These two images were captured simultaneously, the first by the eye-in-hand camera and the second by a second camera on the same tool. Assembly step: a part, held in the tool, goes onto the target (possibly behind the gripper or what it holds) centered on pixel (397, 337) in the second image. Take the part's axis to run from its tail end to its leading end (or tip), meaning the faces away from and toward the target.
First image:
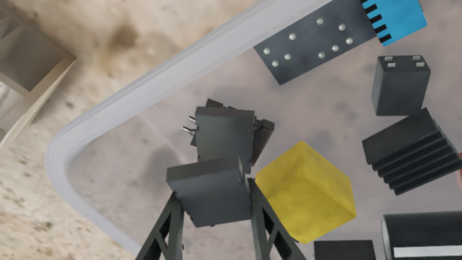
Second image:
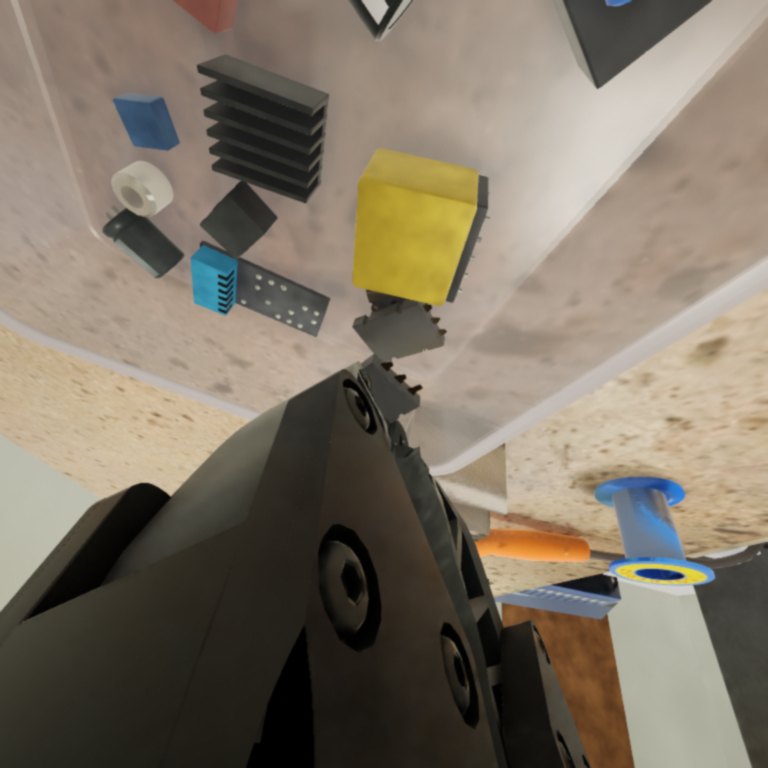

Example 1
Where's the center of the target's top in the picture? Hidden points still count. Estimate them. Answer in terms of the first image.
(224, 146)

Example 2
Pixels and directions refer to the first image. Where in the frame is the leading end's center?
(215, 187)

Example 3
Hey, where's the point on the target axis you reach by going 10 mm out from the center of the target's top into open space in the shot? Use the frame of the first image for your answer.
(220, 166)

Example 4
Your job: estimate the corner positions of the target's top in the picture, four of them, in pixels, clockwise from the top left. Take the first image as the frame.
(194, 113), (254, 118), (250, 175), (197, 170)

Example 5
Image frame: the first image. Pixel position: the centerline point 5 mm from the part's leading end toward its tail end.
(215, 202)

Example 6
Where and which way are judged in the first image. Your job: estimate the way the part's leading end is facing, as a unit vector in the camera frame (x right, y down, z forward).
[-0.04, -0.73, 0.68]

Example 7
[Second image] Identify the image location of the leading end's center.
(367, 395)

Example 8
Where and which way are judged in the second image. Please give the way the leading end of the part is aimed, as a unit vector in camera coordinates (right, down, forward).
[0.13, -0.62, 0.77]

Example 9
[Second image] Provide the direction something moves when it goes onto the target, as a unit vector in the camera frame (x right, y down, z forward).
[0.19, -0.77, 0.61]

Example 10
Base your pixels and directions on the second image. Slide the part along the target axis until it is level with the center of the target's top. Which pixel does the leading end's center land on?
(383, 340)

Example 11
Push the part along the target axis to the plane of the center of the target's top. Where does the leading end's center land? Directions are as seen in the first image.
(226, 134)

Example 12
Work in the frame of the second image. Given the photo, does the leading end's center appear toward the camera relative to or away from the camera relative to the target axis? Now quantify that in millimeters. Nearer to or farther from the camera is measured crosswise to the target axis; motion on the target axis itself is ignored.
away, 3.1 mm

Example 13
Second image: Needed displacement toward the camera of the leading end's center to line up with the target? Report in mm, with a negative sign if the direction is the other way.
3.1

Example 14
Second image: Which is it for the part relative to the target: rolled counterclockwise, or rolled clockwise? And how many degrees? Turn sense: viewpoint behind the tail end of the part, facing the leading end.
counterclockwise, 14.2°

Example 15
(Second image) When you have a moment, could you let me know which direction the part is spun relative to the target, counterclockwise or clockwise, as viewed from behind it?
Counterclockwise

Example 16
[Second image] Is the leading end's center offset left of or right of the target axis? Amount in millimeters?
left, 4.5 mm

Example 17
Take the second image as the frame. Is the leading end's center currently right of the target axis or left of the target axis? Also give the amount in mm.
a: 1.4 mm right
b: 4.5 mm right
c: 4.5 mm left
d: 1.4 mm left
c

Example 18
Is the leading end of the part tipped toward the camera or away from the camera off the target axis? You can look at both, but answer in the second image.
away

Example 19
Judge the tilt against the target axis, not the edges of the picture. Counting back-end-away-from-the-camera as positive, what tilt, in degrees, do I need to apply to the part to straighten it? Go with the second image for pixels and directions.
12.7 degrees

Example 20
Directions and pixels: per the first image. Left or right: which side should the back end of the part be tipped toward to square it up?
Left
